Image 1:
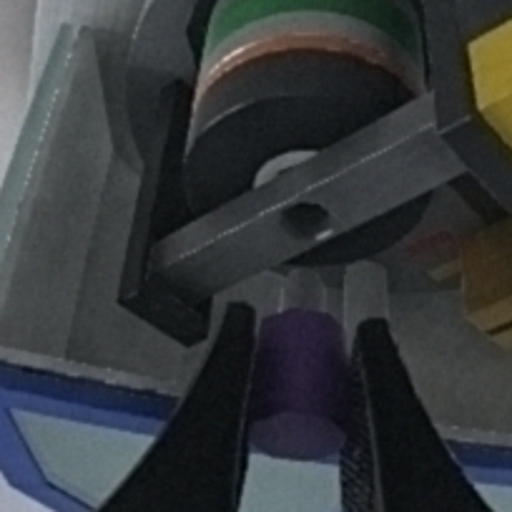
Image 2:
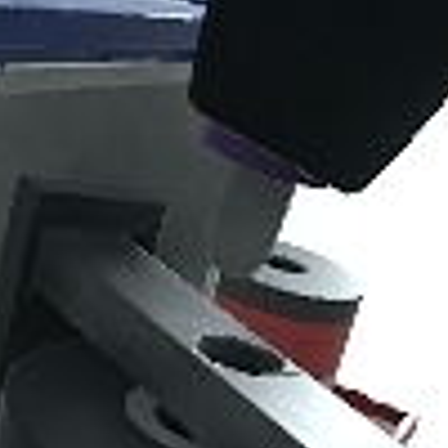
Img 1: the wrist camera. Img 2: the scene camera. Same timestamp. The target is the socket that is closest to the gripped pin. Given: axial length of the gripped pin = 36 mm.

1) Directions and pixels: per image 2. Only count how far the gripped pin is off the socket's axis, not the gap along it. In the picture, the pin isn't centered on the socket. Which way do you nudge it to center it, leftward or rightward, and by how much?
Rightward, 4.3 mm
